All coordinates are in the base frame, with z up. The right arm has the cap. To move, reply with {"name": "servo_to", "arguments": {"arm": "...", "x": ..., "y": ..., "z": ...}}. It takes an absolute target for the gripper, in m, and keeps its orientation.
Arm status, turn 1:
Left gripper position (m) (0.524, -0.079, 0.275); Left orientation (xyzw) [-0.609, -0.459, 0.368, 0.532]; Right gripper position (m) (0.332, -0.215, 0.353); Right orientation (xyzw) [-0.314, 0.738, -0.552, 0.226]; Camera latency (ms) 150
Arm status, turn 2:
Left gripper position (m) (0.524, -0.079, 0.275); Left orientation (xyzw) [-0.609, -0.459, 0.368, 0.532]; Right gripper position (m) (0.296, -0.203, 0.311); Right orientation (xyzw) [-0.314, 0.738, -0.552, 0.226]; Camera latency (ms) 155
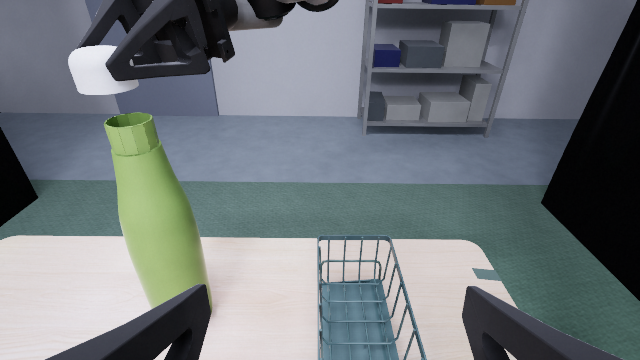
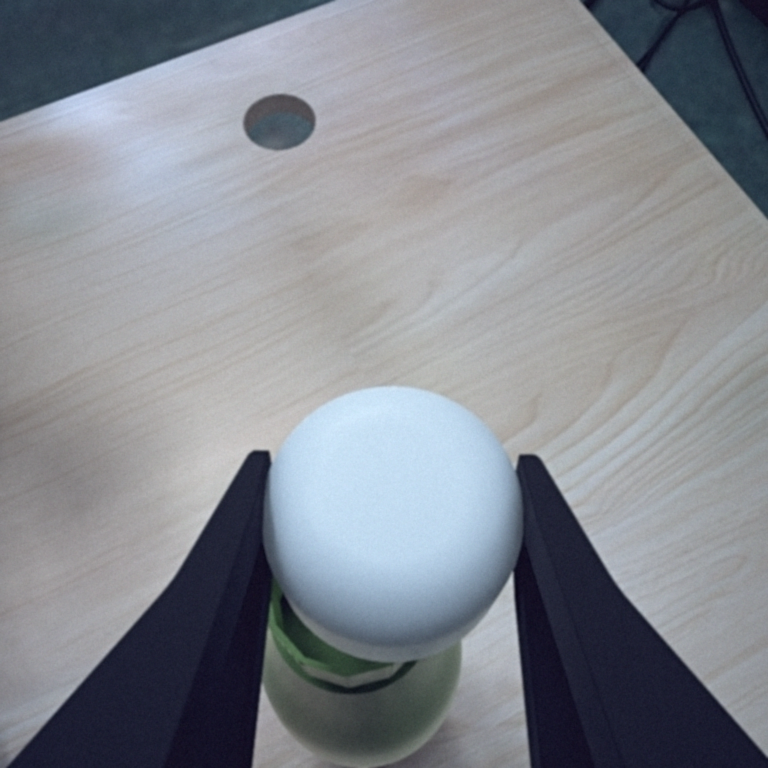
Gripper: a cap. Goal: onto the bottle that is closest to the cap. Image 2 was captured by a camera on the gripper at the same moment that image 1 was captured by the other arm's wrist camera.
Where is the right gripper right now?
(0.296, -0.203, 0.311)

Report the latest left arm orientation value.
[-0.609, -0.459, 0.368, 0.532]
